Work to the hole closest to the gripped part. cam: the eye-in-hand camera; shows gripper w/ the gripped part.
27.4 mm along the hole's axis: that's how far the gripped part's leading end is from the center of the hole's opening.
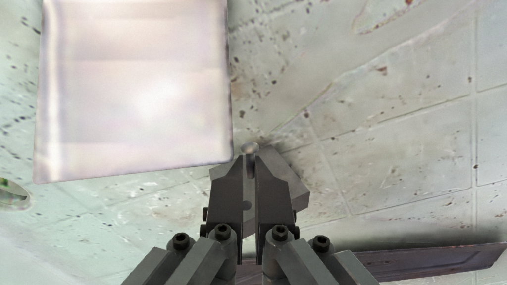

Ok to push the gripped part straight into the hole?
No. Swing the gripped part's rear end 9° closer to the camera, pivoting on its leading end. Move the gripped part 3.6 mm left and 1.6 mm farther from the camera. Then slide it straight in.
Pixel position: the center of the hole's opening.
(245, 205)
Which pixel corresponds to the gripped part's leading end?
(250, 176)
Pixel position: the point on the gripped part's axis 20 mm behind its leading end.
(249, 144)
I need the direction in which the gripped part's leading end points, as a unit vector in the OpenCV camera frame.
[0.02, 0.81, 0.58]
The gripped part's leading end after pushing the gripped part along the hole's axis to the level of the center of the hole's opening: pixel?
(252, 207)
